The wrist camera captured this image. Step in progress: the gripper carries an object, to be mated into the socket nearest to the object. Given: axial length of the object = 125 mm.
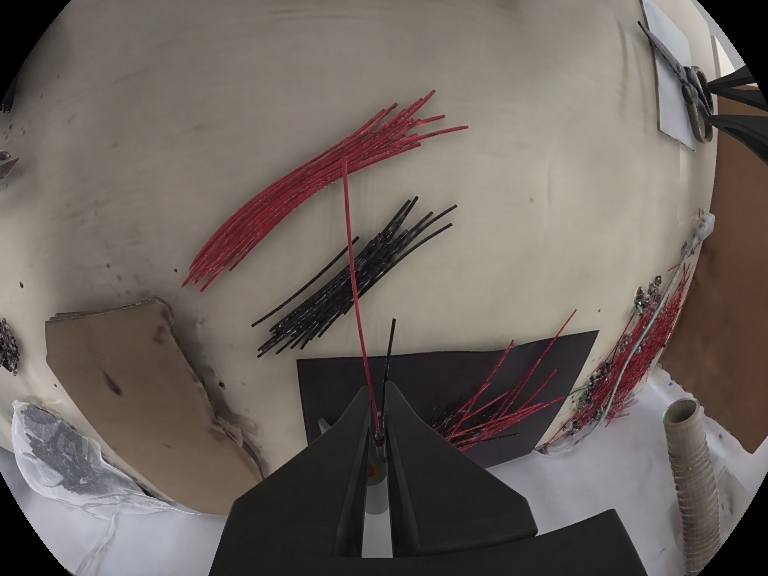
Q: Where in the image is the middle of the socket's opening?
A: [368, 470]

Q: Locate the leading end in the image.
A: [381, 456]

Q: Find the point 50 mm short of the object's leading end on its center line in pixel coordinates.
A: [372, 376]

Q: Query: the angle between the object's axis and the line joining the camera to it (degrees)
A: 36.5°

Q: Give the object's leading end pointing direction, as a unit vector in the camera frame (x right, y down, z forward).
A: [0.07, 0.93, 0.35]

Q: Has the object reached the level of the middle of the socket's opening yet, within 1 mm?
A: yes

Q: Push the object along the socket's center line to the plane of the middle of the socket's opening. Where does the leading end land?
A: [381, 457]

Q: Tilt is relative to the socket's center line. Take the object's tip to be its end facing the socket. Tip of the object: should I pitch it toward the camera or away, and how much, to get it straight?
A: Away, 5.2°

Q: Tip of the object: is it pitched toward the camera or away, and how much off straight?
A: Toward, 5.2°

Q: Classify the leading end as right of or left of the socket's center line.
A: right

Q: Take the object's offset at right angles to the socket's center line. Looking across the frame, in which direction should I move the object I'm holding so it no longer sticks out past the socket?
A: To the left.

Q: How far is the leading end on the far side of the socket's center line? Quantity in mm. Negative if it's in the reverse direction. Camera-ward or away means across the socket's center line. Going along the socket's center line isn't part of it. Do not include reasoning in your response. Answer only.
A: 6.5

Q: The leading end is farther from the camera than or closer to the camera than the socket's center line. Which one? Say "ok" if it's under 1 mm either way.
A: farther

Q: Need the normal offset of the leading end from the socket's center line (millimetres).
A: 9.4 mm
